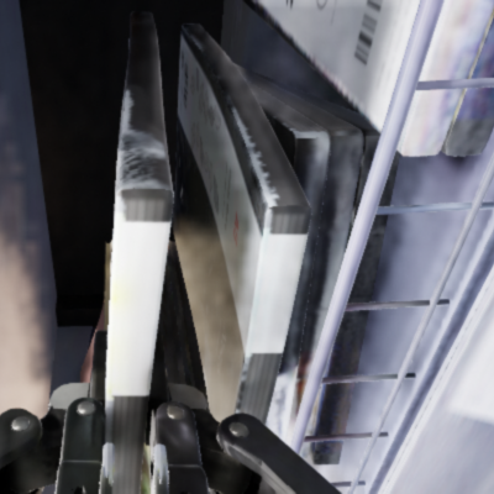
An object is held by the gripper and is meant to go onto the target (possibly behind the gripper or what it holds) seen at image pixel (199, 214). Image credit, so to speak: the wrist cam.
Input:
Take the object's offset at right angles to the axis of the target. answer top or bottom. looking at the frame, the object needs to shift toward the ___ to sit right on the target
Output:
top
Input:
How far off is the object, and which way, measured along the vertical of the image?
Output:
4.9 mm toward the bottom
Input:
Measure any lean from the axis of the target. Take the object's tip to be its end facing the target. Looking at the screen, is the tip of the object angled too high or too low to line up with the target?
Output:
Too low
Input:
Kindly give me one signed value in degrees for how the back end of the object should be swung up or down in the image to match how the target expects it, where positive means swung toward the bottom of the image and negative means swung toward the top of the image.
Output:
+4.5°
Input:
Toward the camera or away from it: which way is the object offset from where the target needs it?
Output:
Toward
